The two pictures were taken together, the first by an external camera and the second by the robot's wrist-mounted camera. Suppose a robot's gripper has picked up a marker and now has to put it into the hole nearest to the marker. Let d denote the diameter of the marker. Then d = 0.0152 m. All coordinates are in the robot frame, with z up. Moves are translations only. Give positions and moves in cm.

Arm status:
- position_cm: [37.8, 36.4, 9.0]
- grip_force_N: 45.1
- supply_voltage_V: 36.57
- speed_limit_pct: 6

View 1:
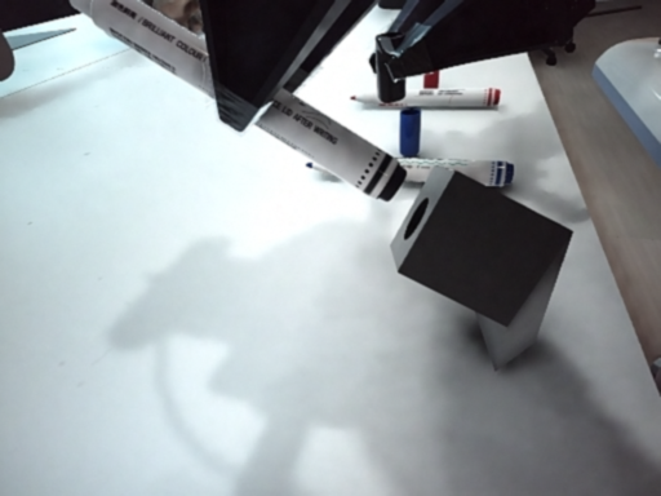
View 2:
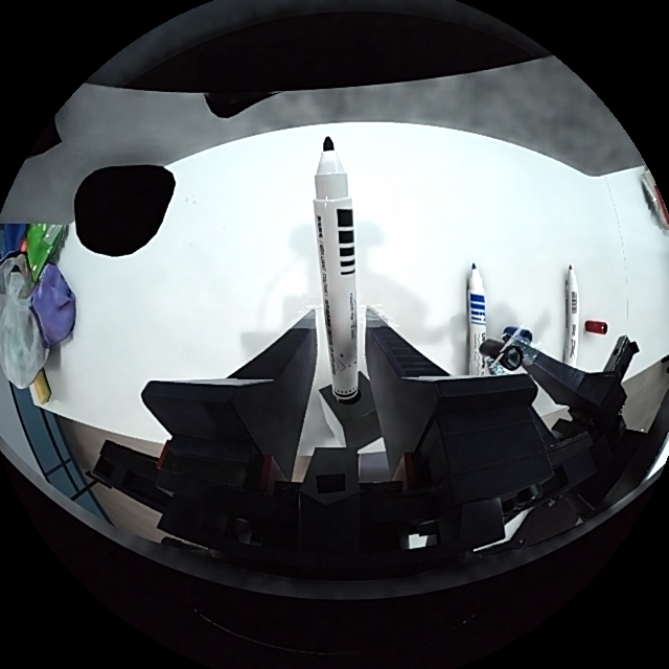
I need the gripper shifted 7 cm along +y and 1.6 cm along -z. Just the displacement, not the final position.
[0.0, 7.0, -1.6]
